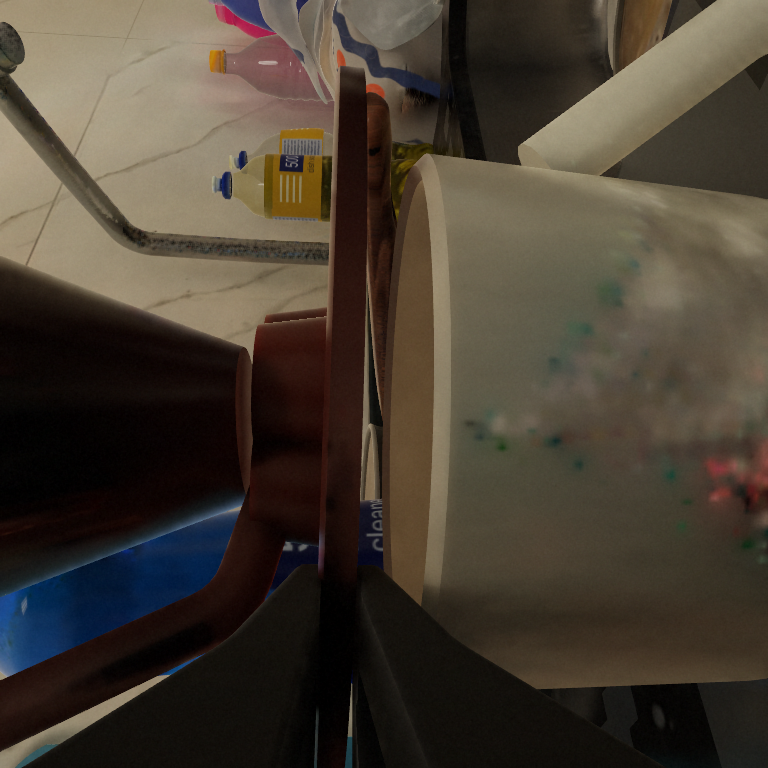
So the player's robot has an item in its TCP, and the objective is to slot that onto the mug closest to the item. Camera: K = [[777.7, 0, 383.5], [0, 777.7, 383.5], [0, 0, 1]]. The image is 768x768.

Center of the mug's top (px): (401, 419)
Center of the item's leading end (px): (347, 420)
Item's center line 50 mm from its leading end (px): (95, 413)
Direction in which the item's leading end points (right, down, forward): [1.00, 0.03, 0.07]
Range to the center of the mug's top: 13.1 cm
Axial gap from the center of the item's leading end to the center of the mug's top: 8.3 mm
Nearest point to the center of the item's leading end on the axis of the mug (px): (352, 418)
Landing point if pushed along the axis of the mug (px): (388, 421)
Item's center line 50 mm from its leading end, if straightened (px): (95, 414)
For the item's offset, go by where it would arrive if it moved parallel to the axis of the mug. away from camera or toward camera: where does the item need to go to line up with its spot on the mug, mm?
toward camera, 27.7 mm
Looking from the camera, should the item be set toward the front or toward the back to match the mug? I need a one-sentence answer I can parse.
It should be set toward the front.
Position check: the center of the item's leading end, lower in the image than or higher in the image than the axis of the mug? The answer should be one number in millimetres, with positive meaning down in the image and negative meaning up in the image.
0.5
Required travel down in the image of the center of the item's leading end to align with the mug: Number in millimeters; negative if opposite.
-0.5
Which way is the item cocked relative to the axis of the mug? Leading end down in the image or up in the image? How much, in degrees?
0°
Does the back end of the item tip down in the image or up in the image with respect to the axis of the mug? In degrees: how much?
0°
